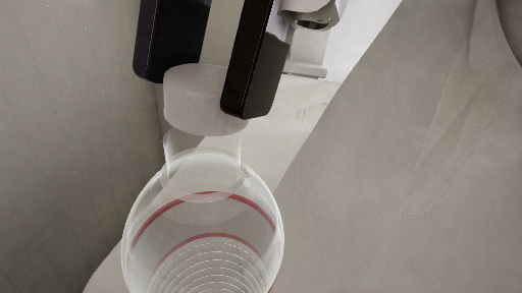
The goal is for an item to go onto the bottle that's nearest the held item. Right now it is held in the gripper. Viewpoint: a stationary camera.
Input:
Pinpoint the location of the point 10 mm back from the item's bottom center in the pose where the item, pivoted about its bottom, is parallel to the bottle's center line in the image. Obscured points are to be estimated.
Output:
(207, 85)
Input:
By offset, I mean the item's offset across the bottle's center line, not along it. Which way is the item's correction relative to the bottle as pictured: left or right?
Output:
Left
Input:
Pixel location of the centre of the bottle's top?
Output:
(205, 169)
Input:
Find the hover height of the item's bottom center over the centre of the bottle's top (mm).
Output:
17
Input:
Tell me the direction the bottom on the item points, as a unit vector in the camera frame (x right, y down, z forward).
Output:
[-0.18, 0.82, 0.55]
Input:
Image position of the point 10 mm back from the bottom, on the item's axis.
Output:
(210, 85)
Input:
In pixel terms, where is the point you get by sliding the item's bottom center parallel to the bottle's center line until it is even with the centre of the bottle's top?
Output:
(209, 154)
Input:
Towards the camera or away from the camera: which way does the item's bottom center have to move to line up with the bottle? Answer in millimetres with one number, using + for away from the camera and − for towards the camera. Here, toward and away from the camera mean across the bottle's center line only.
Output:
-8
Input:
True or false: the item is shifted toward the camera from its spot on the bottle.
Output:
False
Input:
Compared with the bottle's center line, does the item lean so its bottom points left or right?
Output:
left
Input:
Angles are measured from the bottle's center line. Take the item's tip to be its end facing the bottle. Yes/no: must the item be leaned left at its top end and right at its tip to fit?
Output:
yes
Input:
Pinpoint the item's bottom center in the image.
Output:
(208, 114)
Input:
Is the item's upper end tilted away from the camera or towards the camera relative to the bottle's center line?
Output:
towards
